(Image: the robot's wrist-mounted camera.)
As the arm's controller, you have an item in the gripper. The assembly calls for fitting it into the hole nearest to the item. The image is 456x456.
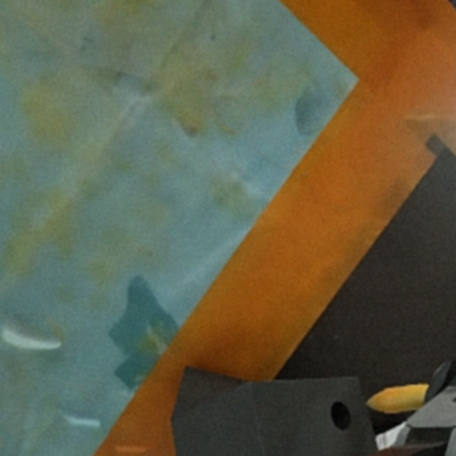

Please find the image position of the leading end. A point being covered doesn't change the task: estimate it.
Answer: (366, 404)
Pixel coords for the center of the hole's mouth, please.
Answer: (341, 415)
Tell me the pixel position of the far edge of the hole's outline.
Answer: (349, 412)
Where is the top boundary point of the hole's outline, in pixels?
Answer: (335, 401)
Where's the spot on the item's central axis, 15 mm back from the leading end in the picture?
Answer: (397, 399)
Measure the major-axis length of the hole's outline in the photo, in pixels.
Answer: 30
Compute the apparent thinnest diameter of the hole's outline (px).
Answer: 19
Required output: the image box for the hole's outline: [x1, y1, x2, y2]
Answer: [330, 401, 350, 430]
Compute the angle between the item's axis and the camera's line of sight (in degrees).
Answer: 53
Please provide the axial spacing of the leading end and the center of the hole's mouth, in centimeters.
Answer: 0.59
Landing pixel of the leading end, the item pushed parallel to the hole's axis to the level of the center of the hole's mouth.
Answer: (354, 408)
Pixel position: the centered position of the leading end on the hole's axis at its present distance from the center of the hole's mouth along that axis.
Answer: (352, 411)
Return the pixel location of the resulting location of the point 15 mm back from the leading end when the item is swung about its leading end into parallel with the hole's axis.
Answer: (396, 392)
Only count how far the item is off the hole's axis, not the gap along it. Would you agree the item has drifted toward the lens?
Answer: No
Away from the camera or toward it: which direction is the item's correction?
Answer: Toward the camera.
